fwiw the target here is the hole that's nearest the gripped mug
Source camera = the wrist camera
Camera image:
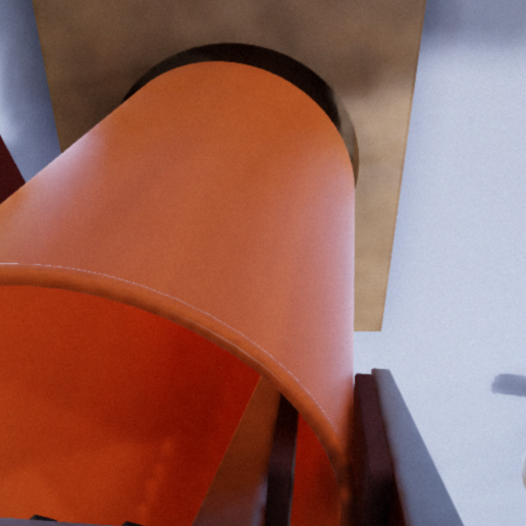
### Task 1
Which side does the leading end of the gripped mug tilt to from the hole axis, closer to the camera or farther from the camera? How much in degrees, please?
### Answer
Farther, 0.9 degrees
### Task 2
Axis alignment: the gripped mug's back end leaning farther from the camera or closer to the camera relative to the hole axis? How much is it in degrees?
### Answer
Closer, 0.9 degrees
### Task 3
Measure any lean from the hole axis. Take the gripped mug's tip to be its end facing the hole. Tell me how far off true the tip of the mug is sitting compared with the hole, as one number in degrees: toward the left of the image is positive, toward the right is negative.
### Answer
-10.0°
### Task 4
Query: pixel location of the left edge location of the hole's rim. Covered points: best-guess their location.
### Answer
[108, 157]
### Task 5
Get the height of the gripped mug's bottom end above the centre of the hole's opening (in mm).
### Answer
10.1 mm
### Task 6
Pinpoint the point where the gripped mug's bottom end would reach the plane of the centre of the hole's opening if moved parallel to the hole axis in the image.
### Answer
[232, 168]
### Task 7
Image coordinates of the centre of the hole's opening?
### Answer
[235, 168]
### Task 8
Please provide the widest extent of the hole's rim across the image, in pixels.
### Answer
251 px
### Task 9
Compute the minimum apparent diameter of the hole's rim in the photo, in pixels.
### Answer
225 px
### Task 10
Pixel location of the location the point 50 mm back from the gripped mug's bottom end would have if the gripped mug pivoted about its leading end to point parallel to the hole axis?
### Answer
[223, 296]
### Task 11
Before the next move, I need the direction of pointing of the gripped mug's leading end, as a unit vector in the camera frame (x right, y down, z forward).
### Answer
[0.11, -0.58, 0.80]
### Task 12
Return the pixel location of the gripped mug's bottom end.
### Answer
[230, 185]
